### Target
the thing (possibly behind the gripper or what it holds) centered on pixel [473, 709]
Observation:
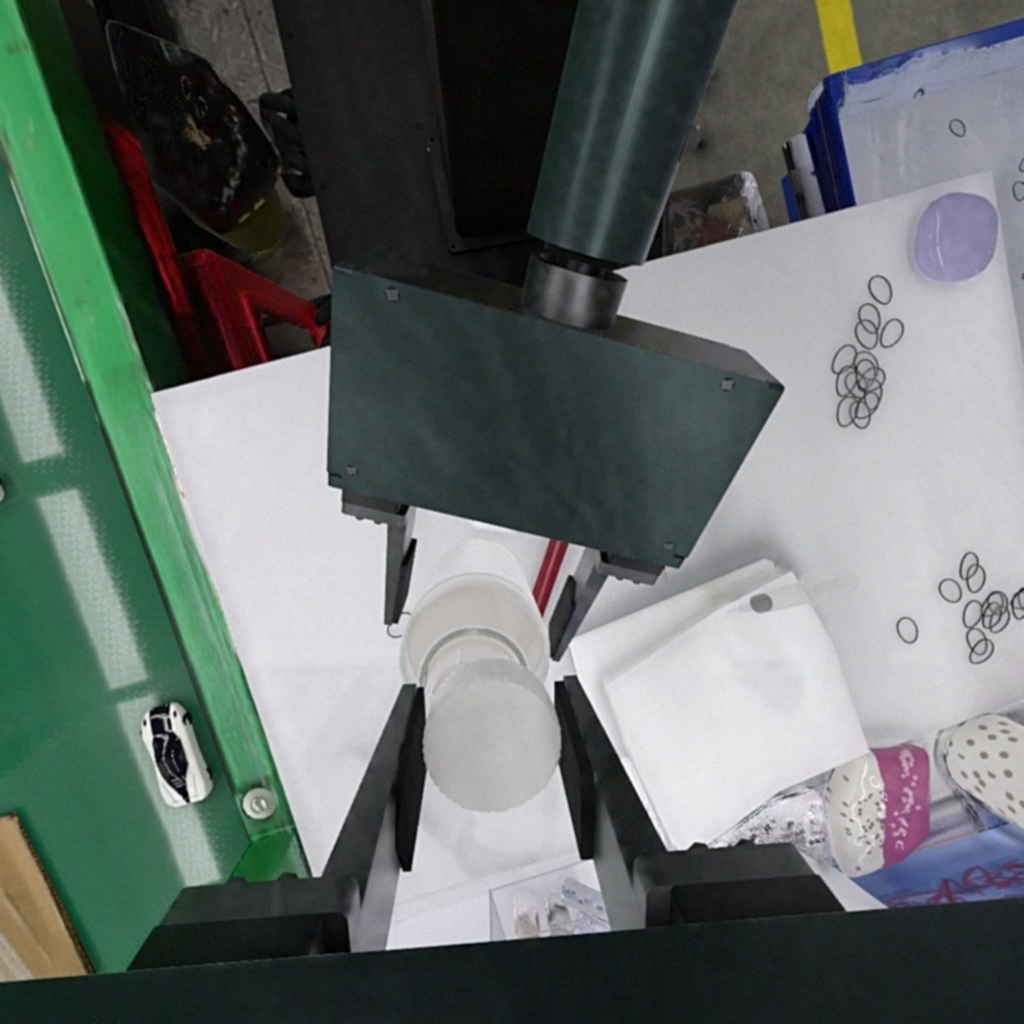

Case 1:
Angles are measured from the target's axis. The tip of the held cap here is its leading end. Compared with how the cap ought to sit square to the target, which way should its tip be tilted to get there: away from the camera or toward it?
Toward it
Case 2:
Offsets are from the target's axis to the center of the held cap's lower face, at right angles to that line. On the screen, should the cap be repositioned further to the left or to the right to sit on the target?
It should be repositioned further to the left.
